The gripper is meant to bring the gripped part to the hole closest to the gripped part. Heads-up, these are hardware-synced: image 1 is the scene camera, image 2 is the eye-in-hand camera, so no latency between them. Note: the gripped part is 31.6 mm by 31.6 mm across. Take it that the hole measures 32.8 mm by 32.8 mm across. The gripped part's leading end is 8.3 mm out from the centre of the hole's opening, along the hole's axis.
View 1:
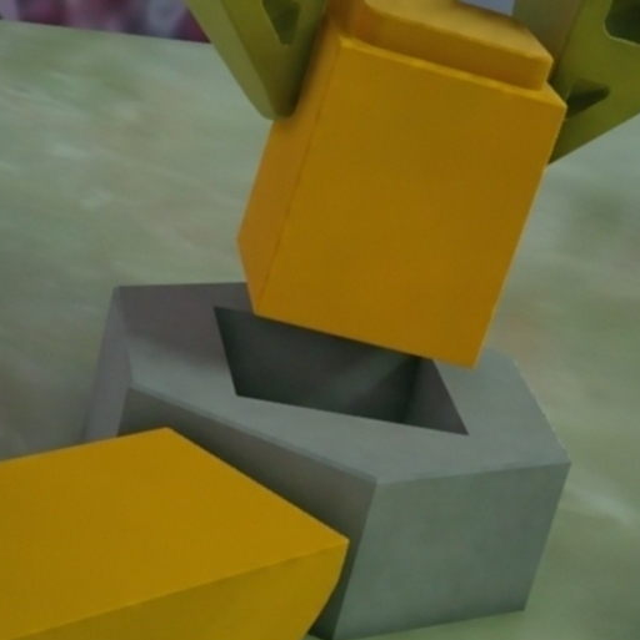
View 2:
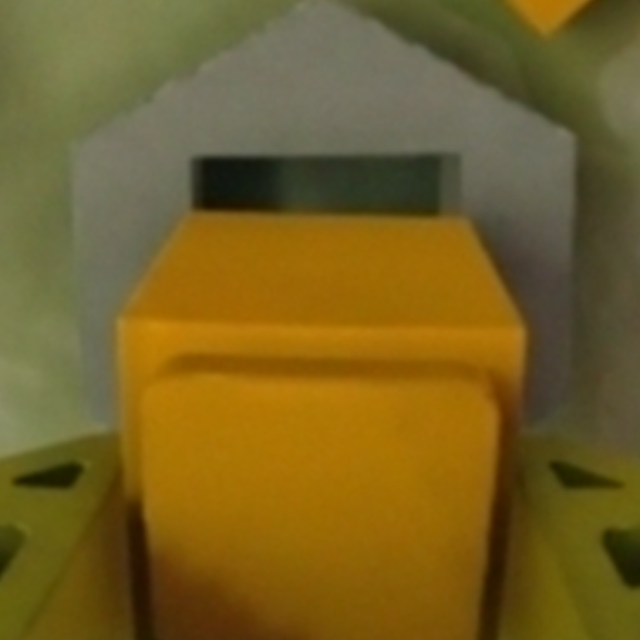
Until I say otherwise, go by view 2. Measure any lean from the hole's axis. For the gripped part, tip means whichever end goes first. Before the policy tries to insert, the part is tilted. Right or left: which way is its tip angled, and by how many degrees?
Right, 3 degrees
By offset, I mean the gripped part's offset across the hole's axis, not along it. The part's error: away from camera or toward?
Away from the camera.
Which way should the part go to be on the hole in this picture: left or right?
right
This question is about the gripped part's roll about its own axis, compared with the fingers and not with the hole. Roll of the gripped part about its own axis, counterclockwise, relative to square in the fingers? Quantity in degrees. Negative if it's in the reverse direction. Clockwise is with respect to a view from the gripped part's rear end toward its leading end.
-1
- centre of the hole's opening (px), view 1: (336, 368)
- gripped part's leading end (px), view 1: (350, 302)
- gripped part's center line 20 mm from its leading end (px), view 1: (393, 172)
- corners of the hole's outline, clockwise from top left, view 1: (212, 305), (425, 343), (469, 436), (236, 396)
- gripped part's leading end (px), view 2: (324, 346)
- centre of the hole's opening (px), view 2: (327, 286)
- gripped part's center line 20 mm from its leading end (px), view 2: (321, 416)
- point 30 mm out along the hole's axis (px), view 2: (342, 372)
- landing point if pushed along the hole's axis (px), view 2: (321, 325)
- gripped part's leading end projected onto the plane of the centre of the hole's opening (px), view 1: (336, 355)
